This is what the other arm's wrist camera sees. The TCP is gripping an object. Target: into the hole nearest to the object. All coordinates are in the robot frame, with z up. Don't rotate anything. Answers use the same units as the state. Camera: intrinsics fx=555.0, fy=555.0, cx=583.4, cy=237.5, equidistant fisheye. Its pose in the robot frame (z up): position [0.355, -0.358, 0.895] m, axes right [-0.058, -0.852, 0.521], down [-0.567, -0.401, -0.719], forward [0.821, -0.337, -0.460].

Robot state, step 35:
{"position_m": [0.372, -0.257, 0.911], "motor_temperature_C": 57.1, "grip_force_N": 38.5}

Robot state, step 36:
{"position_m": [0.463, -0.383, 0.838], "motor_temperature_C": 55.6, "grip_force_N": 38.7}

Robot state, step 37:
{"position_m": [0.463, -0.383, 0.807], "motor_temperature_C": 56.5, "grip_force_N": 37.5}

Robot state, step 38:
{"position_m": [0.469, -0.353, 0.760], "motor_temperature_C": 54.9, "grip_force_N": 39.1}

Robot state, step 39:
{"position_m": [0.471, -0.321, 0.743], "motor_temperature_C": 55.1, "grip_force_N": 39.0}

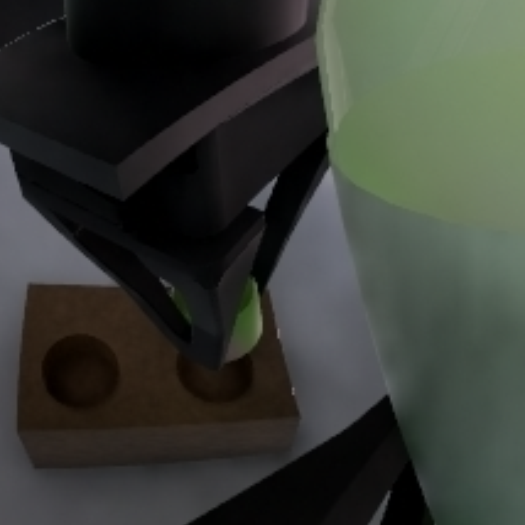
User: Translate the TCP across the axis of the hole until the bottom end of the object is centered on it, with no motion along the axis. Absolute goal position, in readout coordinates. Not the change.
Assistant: [0.474, -0.320, 0.743]
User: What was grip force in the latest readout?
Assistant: 39.0 N
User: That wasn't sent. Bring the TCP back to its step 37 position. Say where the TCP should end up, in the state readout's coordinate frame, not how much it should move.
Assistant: [0.463, -0.383, 0.807]
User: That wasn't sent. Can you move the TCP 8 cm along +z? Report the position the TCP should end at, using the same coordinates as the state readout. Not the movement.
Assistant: [0.471, -0.321, 0.823]
